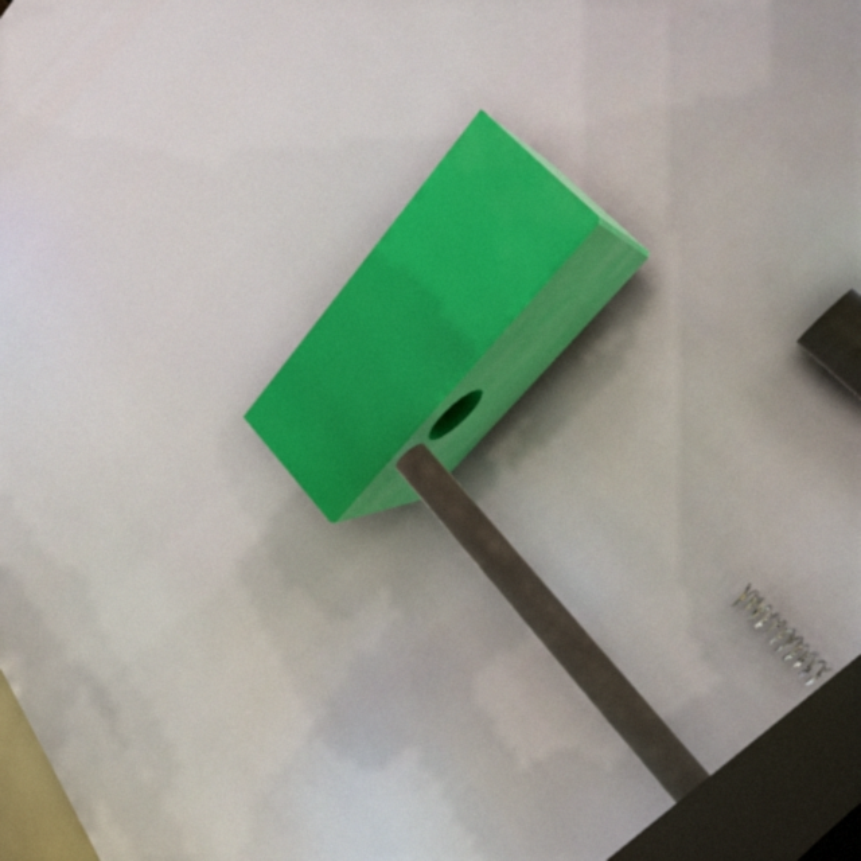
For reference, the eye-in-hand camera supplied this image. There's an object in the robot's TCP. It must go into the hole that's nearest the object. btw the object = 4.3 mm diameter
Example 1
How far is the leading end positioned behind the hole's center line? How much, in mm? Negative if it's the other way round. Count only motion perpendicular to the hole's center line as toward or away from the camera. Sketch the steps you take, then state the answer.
Leading end at (410, 456), hole at (455, 415)
Gap along the axis ≈ 6.1 mm
Pushed straight in, it lands at (377, 419)
Its miss has a component of 48.9 px toward the viewer
Scale that way ≈ 2.28 px/mm
Offset = 48.9 / 2.28 = 21.4 mm
=> -21.4

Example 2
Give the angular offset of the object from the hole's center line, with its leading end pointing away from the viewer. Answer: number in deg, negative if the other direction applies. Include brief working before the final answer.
If it were straight, the object would be seen about 74° from end-on
It's seen about 70° from end-on
Its rear end leans 74 - 70 = 4° toward the viewer, so its leading end points away from the viewer
=> 4

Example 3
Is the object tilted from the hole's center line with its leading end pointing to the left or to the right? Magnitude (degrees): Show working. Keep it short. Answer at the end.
Leading end at (410, 456)
30 mm back along its center line: (587, 664)
If it were straight, that would be at (592, 660)
The difference has a component of 5.6 px to the left
At about 9.55 px/mm, that's 5.6 / 9.55 = 0.6 mm
Its rear end leans asin(0.6 / 30) = 1° that way, so its leading end points to the right
=> Right, 1 deg
